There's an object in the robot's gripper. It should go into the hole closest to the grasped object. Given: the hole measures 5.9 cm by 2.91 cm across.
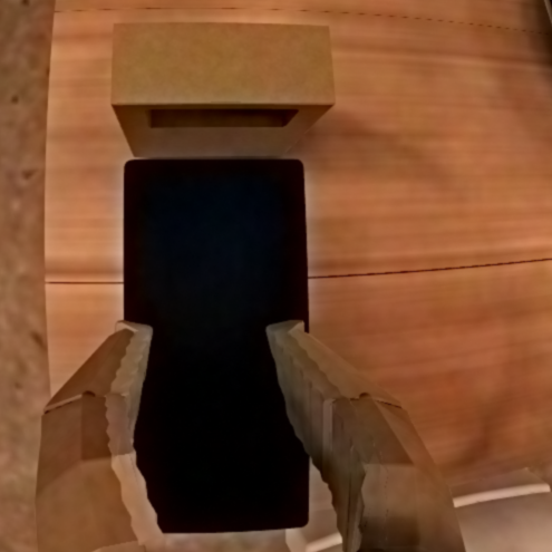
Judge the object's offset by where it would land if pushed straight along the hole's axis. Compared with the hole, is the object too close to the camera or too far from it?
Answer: Too close
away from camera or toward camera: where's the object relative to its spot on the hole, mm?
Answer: toward camera, 28.9 mm
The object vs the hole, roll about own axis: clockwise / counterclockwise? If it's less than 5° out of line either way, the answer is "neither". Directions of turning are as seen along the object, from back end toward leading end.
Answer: neither
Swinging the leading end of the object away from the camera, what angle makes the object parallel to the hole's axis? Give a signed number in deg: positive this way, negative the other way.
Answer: 0
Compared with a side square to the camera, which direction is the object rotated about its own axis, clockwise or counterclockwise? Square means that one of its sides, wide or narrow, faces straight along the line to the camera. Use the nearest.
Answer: clockwise
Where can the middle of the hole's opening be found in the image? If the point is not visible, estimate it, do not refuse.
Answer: [220, 118]
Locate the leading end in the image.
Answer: [212, 165]
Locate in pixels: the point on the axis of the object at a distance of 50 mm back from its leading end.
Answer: [214, 313]
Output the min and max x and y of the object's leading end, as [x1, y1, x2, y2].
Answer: [124, 157, 303, 172]
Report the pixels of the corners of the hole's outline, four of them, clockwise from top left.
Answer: [144, 109], [300, 109], [285, 127], [148, 127]
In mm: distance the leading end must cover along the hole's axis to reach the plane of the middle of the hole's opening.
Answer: 23.8 mm
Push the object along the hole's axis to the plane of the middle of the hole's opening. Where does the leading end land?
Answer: [211, 97]
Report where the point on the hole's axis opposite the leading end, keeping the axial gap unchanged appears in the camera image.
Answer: [221, 177]
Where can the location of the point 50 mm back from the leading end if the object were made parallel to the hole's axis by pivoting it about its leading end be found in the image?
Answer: [216, 313]
